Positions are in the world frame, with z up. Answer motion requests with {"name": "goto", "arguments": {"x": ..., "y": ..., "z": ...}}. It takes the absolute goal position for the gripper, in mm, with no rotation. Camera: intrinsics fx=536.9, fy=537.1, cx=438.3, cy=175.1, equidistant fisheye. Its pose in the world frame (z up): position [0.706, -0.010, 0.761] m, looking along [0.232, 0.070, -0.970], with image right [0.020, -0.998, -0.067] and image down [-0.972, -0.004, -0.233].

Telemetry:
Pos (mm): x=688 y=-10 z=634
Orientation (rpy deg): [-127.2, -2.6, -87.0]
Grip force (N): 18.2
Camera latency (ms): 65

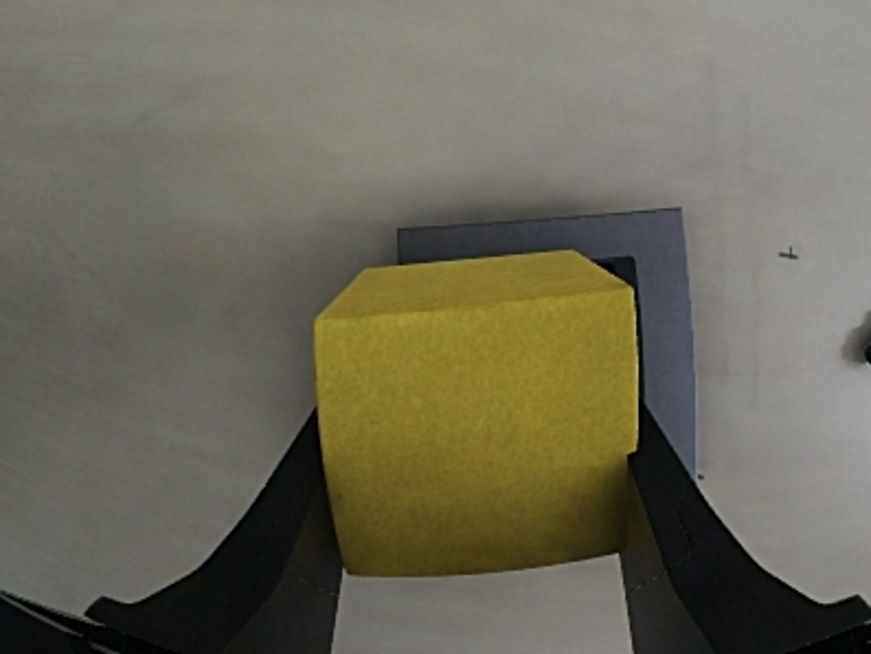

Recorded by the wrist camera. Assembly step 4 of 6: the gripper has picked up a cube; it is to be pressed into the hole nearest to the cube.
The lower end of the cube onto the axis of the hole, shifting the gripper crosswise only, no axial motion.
{"name": "goto", "arguments": {"x": 686, "y": -34, "z": 634}}
